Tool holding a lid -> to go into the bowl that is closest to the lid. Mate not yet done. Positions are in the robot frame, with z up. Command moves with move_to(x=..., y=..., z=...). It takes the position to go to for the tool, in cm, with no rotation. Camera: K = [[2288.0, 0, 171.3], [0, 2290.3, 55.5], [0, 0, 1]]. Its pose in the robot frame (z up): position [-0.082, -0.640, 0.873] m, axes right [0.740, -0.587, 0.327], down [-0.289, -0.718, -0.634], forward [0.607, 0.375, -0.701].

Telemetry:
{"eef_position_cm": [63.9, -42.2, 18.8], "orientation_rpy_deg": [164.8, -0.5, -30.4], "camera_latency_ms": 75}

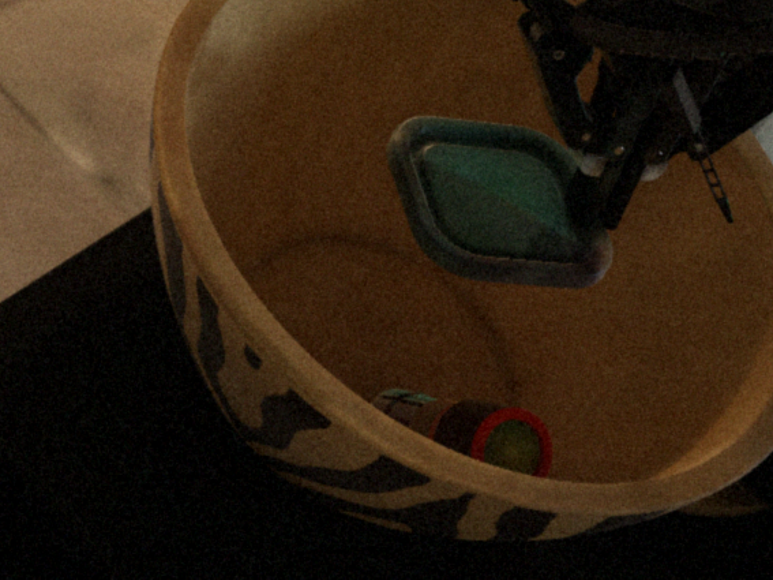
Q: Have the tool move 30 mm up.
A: move_to(x=63.9, y=-42.2, z=21.8)

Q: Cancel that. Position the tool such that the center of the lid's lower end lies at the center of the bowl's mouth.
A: move_to(x=63.7, y=-42.0, z=13.7)
